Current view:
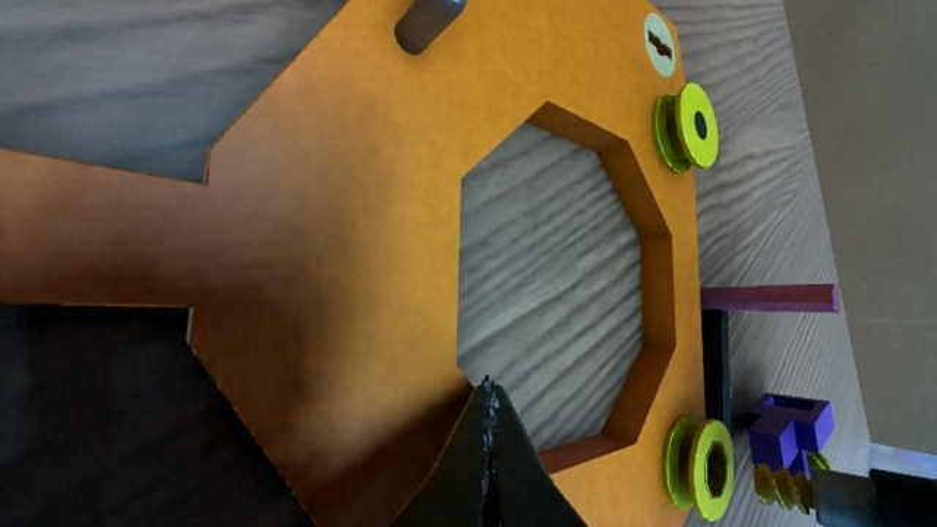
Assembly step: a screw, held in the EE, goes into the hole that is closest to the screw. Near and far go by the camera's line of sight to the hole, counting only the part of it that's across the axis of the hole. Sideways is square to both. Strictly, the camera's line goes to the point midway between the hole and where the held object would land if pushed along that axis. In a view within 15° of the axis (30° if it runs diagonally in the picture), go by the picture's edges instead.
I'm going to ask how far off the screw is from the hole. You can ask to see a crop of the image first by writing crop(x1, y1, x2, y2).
crop(547, 137, 937, 527)
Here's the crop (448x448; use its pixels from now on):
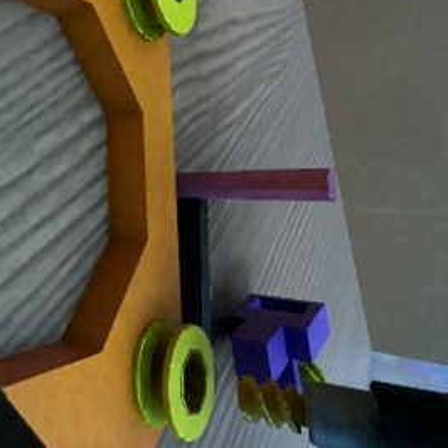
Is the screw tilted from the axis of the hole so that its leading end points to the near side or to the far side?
near side
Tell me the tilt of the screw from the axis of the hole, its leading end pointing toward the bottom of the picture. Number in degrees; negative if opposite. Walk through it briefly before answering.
Leading end at (238, 395)
30 mm back along its center line: (390, 429)
If it were straight, that would be at (391, 443)
The difference has a component of 13.3 px toward the top of the picture
At about 4.64 px/mm, that's 13.3 / 4.64 = 2.9 mm
Its tail end leans asin(2.9 / 30) = 6° that way, so its leading end points toward the bottom of the picture
Answer: 6
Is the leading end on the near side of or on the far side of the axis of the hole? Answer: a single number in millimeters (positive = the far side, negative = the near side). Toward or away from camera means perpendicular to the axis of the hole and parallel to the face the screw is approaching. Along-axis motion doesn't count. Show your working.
Leading end at (238, 395), hole at (195, 382)
Gap along the axis ≈ 12.7 mm
Pushed straight in, it lands at (189, 380)
Its miss has a component of 5.7 px to the near side
Scale that way ≈ 1.35 px/mm
Offset = 5.7 / 1.35 = 4.2 mm
Answer: -4.2
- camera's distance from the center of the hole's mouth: 18.3 cm
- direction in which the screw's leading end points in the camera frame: [-0.76, 0.08, 0.64]
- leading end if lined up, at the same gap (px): (243, 396)
